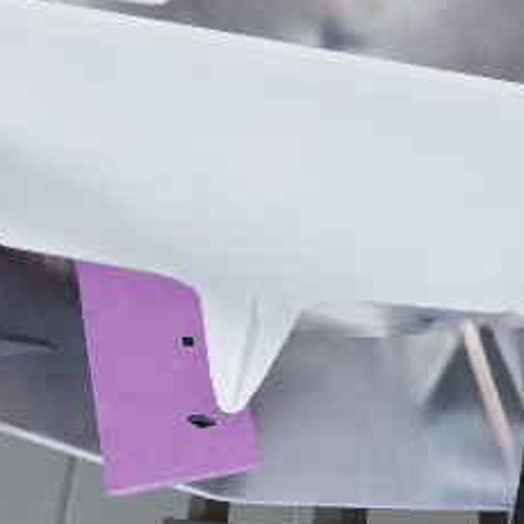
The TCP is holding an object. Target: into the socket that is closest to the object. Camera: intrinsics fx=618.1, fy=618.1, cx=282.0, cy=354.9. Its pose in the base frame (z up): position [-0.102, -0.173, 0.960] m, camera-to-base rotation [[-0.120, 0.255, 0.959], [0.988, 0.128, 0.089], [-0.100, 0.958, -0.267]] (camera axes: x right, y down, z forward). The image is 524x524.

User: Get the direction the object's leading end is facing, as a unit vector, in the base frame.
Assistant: [1.00, 0.00, 0.08]
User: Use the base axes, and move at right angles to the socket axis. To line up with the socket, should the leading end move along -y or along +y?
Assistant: -y
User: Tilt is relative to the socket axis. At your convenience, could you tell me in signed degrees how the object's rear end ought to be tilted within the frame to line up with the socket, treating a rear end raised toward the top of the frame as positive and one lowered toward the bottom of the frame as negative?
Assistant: -4°
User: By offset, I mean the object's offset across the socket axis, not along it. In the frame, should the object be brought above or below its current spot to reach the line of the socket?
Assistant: Above
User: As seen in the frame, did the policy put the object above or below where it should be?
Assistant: Below
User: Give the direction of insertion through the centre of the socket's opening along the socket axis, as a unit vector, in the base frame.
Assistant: [1.00, 0.00, 0.00]
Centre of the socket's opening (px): [202, 420]
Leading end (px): [229, 410]
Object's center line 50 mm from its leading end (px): [247, 323]
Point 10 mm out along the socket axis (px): [201, 414]
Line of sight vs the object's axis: 14 degrees
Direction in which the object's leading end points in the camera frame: [-0.13, 0.33, 0.94]
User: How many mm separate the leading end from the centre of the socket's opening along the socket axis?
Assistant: Unclear from nearly end-on: probably 15 to 31 mm. A side view would settle it.
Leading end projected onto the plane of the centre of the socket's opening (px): [226, 426]
